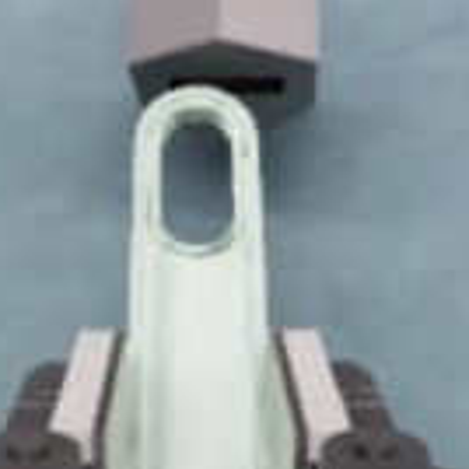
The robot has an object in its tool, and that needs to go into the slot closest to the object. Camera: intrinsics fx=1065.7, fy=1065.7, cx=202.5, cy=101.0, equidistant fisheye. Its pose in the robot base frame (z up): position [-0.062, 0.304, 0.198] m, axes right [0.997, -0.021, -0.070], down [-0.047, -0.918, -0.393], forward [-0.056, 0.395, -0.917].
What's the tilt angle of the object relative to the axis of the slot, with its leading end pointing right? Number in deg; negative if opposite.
-1
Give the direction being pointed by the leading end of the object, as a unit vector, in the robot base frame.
[0.01, 1.00, -0.10]
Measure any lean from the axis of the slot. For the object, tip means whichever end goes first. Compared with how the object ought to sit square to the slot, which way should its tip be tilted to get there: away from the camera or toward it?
Toward it
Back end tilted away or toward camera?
toward
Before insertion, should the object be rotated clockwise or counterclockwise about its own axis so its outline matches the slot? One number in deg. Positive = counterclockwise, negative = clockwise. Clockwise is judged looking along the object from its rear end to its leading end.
+4
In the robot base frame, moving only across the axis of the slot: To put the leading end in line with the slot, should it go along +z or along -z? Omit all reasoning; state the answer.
-z
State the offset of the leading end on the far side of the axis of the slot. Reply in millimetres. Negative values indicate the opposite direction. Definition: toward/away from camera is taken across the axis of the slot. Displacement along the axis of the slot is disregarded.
-5.7
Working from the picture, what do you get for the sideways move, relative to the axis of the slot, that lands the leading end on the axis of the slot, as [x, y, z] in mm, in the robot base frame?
[4.6, -0.2, -6.0]
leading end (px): (196, 93)
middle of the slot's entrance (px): (225, 86)
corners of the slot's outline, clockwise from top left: (164, 78), (284, 76), (284, 93), (168, 95)
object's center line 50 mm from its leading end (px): (198, 378)
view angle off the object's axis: 61 deg
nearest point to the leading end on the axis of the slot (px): (224, 106)
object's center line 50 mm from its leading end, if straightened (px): (192, 384)
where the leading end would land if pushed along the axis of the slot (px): (196, 72)
